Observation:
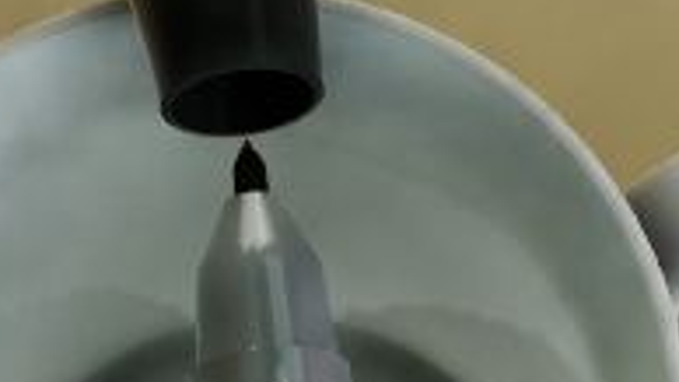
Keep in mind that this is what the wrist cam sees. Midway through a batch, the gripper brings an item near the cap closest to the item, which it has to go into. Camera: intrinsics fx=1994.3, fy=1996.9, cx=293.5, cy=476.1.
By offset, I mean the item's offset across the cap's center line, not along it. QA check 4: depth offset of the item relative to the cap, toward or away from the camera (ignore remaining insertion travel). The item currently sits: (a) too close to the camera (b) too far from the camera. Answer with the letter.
a

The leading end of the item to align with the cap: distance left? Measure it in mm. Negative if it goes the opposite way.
0

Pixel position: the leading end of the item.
x=246, y=137

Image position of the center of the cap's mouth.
x=242, y=102

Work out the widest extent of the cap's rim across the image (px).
144

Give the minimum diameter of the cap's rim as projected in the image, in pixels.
62

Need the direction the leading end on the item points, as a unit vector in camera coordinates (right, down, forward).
[-0.09, -0.95, 0.28]

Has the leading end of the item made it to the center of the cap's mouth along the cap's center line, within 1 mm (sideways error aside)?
No

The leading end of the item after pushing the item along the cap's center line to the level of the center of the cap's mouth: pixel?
x=241, y=94

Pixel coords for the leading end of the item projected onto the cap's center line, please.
x=247, y=144

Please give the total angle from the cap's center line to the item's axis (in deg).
1.7
